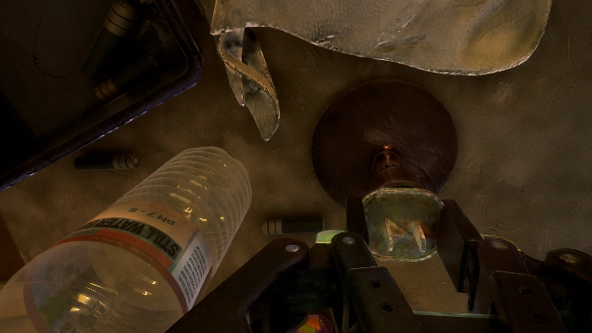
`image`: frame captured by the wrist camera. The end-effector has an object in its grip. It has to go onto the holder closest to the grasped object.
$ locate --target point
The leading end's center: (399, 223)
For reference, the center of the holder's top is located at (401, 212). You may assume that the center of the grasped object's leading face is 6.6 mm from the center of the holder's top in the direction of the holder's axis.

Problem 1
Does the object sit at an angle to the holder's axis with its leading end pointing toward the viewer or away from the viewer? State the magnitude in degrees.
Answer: toward, 1°
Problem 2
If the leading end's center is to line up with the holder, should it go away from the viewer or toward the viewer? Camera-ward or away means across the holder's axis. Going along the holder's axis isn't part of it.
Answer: toward
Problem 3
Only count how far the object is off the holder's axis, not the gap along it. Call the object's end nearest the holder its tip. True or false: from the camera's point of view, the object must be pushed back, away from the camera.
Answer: False
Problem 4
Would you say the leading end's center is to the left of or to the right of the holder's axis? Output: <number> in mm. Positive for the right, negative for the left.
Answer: -2.1
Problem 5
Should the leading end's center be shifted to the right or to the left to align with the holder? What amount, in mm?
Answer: right, 2.1 mm
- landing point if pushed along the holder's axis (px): (397, 216)
